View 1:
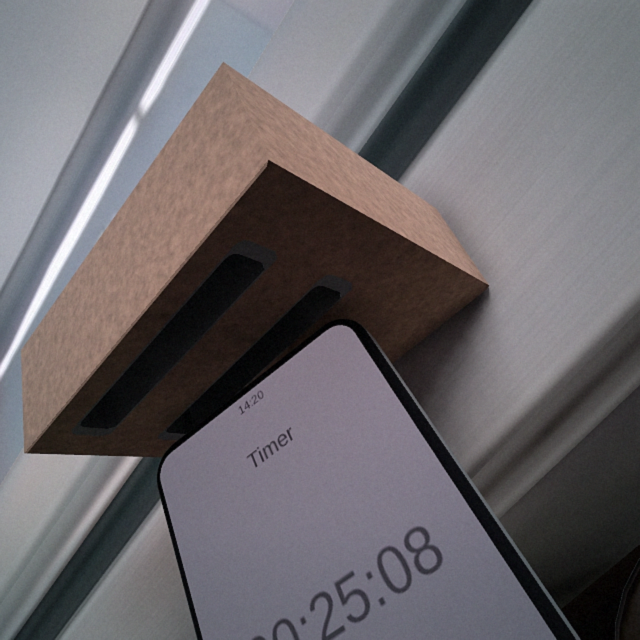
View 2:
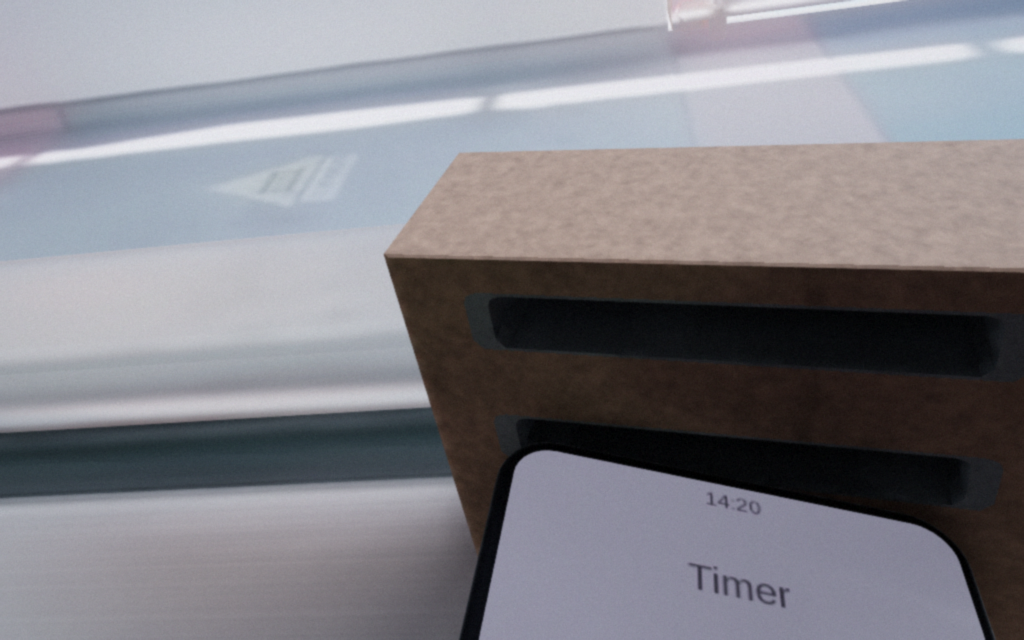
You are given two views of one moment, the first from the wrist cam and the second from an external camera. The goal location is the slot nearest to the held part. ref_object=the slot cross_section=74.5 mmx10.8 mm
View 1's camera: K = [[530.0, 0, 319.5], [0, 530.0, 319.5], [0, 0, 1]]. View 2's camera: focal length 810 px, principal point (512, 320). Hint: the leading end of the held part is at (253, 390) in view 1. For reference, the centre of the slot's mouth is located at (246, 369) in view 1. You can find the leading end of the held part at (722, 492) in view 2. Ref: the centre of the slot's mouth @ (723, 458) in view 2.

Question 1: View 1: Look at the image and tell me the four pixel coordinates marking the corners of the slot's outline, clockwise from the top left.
(163, 432), (317, 283), (344, 294), (191, 434)
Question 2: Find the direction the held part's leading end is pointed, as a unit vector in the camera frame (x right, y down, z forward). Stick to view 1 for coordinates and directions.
[-0.41, -0.67, 0.61]
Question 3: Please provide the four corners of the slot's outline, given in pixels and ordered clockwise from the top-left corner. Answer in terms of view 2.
(513, 417), (973, 459), (962, 506), (523, 458)
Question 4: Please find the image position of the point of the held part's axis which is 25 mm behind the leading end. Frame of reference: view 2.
(730, 629)
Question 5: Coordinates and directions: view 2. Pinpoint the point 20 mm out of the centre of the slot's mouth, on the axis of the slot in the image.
(710, 554)
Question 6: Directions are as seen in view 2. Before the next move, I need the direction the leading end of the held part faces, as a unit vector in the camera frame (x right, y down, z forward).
[0.16, -0.60, 0.78]
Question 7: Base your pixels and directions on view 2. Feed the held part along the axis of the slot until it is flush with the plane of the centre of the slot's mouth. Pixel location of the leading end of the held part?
(726, 456)
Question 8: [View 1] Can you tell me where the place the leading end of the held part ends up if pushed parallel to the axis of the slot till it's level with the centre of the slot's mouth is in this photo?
(246, 367)
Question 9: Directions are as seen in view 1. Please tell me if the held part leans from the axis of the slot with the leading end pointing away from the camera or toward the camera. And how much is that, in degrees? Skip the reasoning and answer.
away, 6.1°
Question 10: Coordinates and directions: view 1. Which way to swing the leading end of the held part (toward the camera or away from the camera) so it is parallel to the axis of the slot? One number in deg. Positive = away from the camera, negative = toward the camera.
-6.1
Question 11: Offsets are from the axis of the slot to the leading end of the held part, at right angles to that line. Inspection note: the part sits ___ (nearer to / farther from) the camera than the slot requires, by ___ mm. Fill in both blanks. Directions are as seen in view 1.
Nearer to, 0.8 mm
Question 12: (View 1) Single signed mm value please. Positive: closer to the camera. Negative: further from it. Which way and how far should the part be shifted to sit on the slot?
-0.8
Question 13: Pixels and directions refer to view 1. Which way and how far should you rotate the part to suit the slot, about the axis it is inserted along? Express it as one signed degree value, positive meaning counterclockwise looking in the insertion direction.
+16.6°
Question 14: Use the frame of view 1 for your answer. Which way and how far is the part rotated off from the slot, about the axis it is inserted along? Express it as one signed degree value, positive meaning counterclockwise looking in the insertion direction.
-16.6°
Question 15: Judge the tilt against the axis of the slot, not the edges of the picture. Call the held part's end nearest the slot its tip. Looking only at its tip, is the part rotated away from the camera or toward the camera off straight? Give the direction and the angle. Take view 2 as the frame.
Away from the camera, 1.5°
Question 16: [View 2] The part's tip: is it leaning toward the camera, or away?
away
